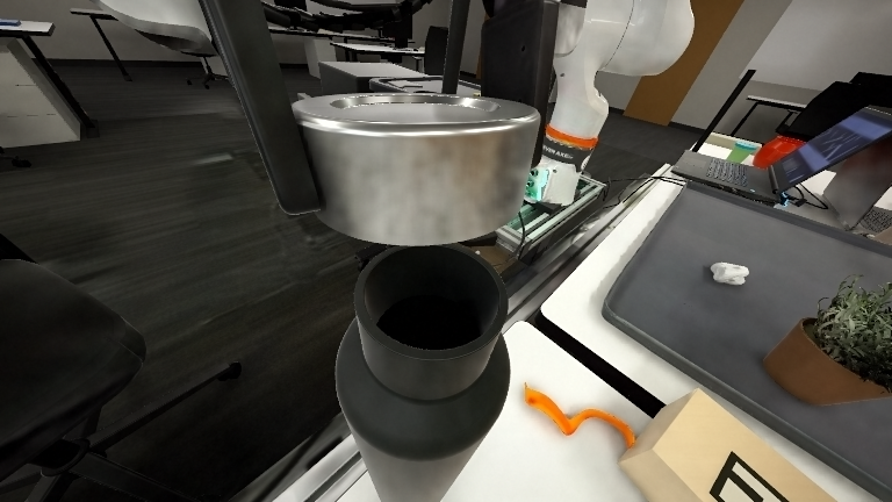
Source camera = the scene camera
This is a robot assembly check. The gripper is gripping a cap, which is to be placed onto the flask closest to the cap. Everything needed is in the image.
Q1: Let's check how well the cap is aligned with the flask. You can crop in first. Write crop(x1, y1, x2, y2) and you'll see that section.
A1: crop(140, 20, 590, 470)
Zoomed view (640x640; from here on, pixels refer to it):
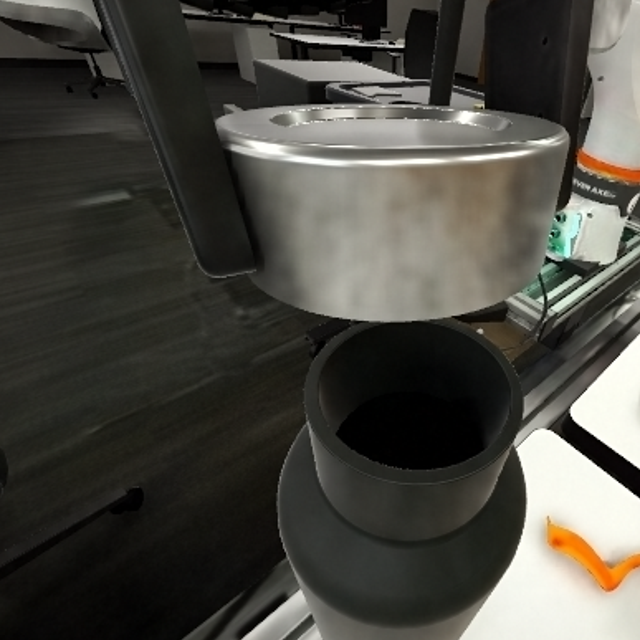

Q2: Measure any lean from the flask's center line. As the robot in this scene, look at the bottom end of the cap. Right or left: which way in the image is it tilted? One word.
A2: right

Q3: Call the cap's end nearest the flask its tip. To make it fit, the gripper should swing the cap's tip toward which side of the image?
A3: Left

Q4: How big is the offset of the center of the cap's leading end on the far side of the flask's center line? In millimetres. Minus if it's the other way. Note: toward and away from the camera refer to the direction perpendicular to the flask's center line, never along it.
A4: 12

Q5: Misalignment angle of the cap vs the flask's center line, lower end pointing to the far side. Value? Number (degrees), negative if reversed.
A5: -5

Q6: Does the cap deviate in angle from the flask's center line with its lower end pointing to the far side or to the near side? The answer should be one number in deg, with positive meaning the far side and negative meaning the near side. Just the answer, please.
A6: -5

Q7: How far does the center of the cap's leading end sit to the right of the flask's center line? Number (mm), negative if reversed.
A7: -6

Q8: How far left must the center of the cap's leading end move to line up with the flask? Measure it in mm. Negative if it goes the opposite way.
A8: -6
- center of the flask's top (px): [417, 380]
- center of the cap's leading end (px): [398, 243]
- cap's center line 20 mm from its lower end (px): [394, 130]
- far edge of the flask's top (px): [419, 313]
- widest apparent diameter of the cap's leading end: 298 px
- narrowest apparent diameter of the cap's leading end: 122 px
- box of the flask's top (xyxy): [303, 313, 524, 485]
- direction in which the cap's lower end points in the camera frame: [-0.03, 0.82, 0.58]
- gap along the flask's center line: 27 mm
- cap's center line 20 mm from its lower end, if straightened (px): [403, 133]
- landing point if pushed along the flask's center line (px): [394, 343]
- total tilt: 7°
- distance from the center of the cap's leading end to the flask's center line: 13 mm
